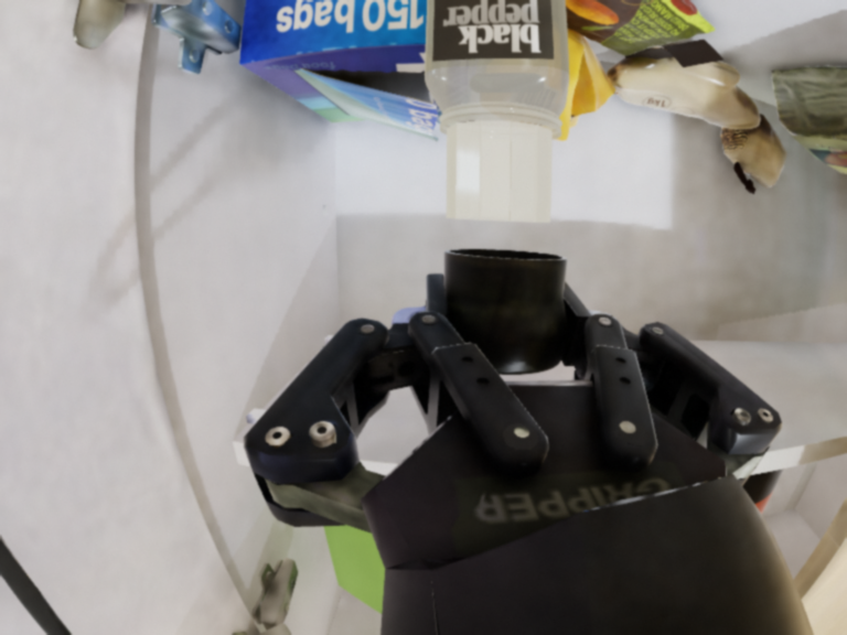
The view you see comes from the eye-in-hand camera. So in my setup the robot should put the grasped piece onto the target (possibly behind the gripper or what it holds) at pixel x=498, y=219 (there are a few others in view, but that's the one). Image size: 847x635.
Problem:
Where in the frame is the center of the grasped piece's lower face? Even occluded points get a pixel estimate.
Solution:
(506, 253)

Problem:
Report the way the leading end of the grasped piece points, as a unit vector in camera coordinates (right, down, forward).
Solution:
[0.01, -0.97, -0.24]

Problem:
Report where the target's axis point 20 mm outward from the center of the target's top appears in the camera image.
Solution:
(496, 268)

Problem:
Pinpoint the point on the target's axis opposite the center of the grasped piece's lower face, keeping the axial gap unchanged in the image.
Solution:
(497, 250)

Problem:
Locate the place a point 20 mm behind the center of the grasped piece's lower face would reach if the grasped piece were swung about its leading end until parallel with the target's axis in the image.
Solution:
(503, 304)

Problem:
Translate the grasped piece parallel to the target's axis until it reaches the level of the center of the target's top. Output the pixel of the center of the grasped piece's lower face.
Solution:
(507, 220)

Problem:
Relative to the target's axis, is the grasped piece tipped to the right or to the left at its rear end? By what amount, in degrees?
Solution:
0 degrees

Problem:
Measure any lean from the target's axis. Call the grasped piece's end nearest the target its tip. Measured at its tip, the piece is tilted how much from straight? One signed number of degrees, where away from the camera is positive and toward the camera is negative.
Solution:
+2°

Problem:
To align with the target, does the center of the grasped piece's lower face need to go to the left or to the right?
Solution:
Left
